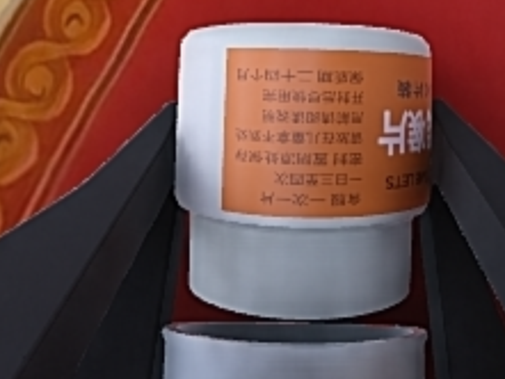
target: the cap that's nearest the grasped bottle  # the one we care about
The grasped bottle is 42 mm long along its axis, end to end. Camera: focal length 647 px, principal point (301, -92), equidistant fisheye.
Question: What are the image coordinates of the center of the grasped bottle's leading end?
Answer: (299, 285)
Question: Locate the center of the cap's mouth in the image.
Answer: (295, 332)
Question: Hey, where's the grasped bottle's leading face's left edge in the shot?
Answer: (190, 279)
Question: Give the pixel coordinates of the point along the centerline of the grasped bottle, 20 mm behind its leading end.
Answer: (302, 169)
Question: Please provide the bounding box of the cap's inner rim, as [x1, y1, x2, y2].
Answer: [176, 322, 412, 343]
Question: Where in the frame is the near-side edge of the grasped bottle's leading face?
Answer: (298, 319)
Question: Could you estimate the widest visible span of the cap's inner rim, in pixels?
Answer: 236
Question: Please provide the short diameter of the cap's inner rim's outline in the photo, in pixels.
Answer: 20
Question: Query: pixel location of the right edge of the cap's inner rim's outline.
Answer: (412, 329)
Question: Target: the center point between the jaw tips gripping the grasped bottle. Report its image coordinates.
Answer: (303, 130)
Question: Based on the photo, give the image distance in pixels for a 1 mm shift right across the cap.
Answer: 6.2
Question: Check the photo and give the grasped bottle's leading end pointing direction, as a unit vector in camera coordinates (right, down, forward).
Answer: [-0.03, 0.95, -0.30]
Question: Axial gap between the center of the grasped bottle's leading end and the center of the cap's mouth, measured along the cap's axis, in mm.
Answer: 8.0 mm
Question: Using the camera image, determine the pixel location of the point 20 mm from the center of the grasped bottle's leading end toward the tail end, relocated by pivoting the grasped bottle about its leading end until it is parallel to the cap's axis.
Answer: (301, 170)
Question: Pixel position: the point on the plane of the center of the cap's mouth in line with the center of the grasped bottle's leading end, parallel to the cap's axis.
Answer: (298, 331)
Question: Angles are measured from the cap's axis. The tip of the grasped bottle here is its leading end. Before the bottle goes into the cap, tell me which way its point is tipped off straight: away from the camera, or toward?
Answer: Away
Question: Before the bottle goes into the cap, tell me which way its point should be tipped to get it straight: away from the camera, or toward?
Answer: Toward
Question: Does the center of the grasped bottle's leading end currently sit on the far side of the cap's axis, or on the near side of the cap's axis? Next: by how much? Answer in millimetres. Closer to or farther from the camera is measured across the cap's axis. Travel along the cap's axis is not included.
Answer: Unclear from this view: probably between 8.0 mm to the near side and 10.0 mm to the far side. A closer look or another angle would help.
